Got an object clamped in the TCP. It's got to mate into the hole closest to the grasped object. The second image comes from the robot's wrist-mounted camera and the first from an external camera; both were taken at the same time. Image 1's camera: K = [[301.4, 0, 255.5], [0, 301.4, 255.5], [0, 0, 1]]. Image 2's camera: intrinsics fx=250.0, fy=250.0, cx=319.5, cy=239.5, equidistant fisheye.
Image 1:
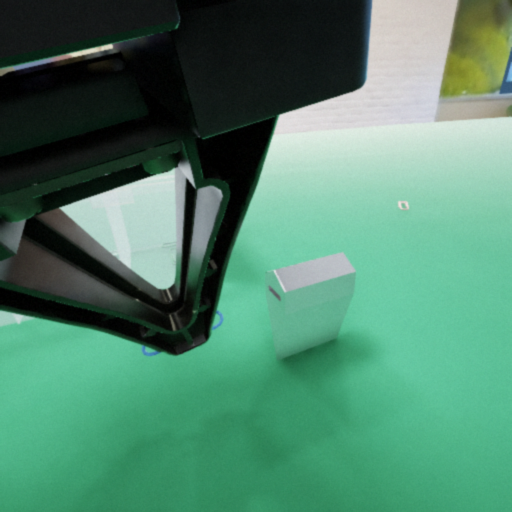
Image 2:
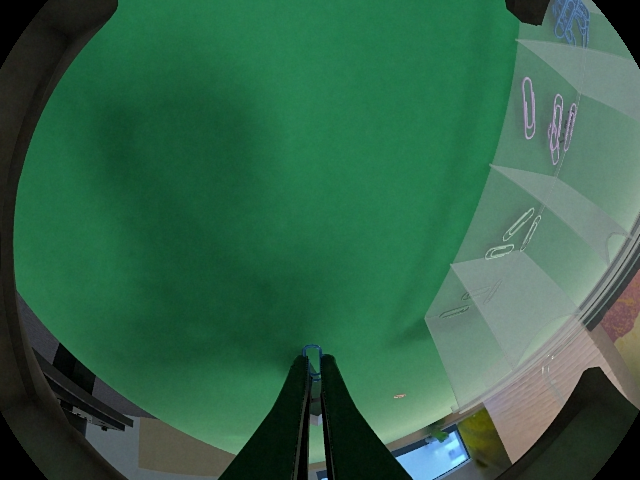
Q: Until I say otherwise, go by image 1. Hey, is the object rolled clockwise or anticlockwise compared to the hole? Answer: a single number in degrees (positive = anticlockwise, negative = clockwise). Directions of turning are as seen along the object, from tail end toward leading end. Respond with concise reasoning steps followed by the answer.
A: Across its leading end, its midline runs from (219, 308) to (226, 321)
Matched to the hole, that would run from (220, 310) to (225, 319)
So it's rolled about 12° clockwise
Answer: -12
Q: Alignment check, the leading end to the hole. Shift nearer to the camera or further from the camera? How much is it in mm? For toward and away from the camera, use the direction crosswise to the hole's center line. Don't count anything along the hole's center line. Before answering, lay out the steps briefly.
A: Image 1: leading end at (222, 314), hole at (274, 292)
Image 2: leading end at (315, 380), hole at (314, 400)
Let g be the gap along the axis, d the offset away from image 1's camera, and s the offset downward in image 1
s ≈ 2.3 mm
In image 1 it looks 19.3 mm out along the axis: 0.93 g + 0.37 d = 19.3
In image 2 it looks 0.6 mm across the axis (right is positive): 0.67 d - 0.74 s = 0.6
Solving: g = 19.4 mm, d = 3.4 mm
Answer: Nearer, 3.4 mm
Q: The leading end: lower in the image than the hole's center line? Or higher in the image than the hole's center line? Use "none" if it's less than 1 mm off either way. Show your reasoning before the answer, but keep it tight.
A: Leading end at (222, 314), hole at (274, 292)
Gap along the axis ≈ 19.5 mm
Pushed straight in, it lands at (272, 299)
Its miss has a component of 6.3 px toward the bottom of the picture
Scale that way ≈ 2.76 px/mm
Offset = 6.3 / 2.76 = 2.3 mm
Answer: Lower
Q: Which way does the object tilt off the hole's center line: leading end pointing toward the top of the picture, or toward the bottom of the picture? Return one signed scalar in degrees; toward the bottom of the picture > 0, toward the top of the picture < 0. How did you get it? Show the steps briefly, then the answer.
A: Leading end at (222, 314)
20 mm back along its center line: (166, 338)
If it were straight, that would be at (164, 332)
The difference has a component of 6.9 px toward the bottom of the picture
At about 3.09 px/mm, that's 6.9 / 3.09 = 2.2 mm
Its tail end leans asin(2.2 / 20) = 6° that way, so its leading end points toward the top of the picture
Answer: -6
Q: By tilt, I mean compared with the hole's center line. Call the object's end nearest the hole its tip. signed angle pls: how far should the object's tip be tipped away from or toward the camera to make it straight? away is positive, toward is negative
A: +5°
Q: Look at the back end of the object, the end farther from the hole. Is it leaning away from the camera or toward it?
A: Away
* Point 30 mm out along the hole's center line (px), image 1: (192, 316)
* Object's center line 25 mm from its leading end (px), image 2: (313, 349)
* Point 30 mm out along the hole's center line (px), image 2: (314, 381)
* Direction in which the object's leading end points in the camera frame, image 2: [0.01, 0.87, 0.49]
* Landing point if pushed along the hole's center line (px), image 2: (315, 393)
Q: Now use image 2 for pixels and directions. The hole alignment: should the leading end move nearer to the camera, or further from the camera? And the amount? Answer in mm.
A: Nearer, 4.0 mm
